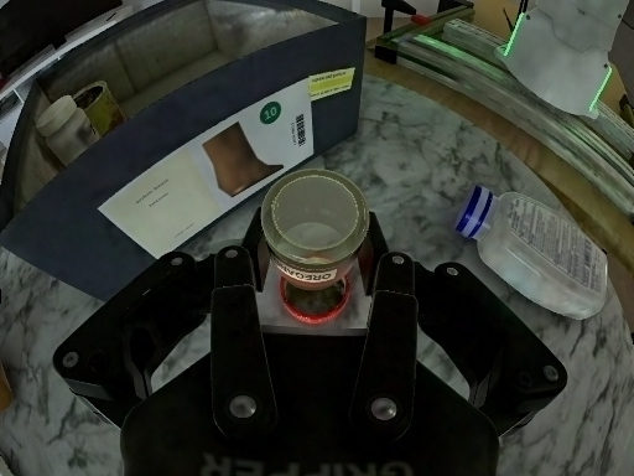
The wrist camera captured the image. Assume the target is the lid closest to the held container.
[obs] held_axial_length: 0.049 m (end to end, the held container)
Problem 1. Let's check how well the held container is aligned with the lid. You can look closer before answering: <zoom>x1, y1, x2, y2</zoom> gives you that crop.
<zoom>190, 140, 400, 350</zoom>
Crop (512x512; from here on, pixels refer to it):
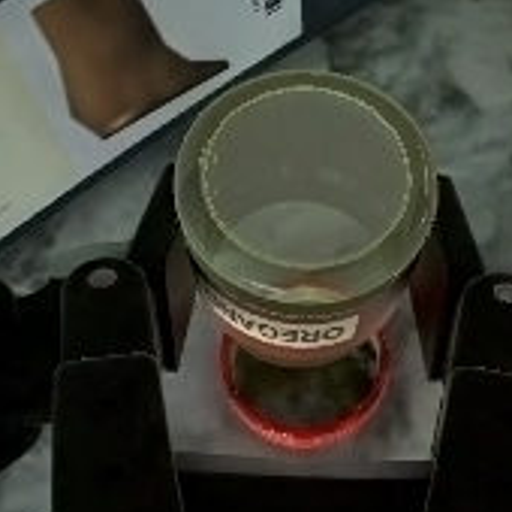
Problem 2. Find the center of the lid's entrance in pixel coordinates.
(304, 353)
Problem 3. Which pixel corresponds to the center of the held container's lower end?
(299, 280)
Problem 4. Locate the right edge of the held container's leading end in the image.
(386, 271)
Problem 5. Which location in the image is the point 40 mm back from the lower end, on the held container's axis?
(304, 194)
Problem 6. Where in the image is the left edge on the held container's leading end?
(209, 289)
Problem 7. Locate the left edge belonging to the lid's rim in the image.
(225, 363)
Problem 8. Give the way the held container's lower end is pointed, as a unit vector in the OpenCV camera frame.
[-0.04, 0.42, 0.91]
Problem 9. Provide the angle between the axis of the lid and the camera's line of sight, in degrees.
19°
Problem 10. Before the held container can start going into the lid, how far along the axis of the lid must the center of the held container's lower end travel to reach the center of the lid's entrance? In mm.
28.0 mm
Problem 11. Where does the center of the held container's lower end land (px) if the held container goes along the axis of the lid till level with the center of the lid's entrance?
(304, 325)
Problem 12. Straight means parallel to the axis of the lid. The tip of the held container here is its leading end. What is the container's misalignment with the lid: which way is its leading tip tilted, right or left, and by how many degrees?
Left, 4 degrees
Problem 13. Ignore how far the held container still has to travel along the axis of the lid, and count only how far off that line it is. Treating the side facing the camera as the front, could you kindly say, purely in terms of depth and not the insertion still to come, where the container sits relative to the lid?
Behind it
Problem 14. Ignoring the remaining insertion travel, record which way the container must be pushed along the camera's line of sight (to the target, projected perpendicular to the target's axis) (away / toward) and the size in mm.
Toward, 7.7 mm
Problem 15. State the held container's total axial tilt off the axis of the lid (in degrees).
5°
